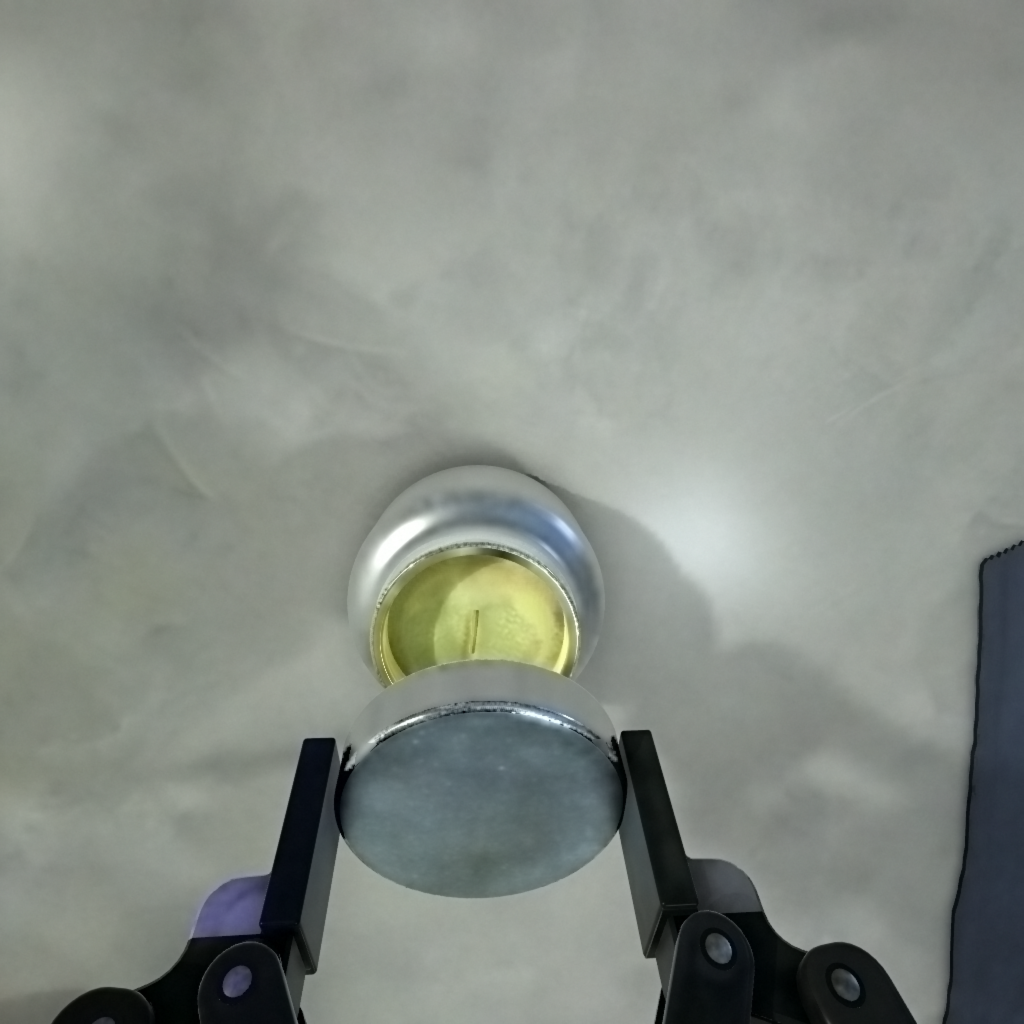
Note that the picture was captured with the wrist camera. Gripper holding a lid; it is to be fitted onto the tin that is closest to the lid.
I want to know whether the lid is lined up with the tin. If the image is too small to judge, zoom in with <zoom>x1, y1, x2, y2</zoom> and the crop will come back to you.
<zoom>160, 400, 740, 980</zoom>
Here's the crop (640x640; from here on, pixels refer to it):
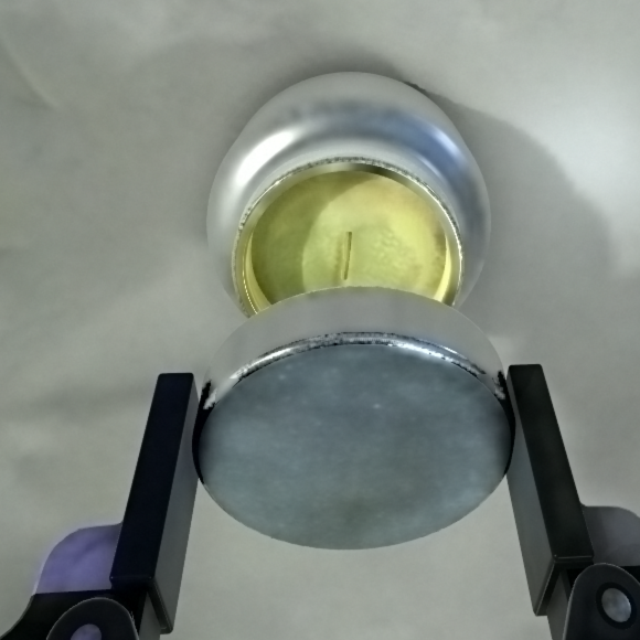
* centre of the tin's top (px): (348, 269)
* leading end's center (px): (355, 400)
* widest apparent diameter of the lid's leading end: 303 px
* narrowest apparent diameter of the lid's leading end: 209 px
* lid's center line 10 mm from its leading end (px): (356, 441)
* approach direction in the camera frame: [-0.04, -0.24, 0.97]
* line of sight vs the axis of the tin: 26 degrees
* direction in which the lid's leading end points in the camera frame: [-0.06, -0.47, 0.88]
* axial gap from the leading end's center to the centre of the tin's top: 32 mm
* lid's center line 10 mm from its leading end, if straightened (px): (355, 432)
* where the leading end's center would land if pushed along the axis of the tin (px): (356, 320)
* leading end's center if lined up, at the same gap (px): (346, 340)
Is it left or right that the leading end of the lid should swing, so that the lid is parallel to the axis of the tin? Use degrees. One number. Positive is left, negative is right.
-1
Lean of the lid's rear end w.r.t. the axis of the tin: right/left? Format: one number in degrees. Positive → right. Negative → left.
1
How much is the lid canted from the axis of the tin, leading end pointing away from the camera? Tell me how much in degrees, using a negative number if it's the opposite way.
-14
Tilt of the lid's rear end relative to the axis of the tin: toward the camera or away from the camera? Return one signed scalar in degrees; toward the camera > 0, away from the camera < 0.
-14
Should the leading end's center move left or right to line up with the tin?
left
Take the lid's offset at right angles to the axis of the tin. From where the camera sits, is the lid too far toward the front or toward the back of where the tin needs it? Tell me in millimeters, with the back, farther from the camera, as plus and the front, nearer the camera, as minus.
+14 mm
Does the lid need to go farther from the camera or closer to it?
Closer to the camera, by 14 mm.
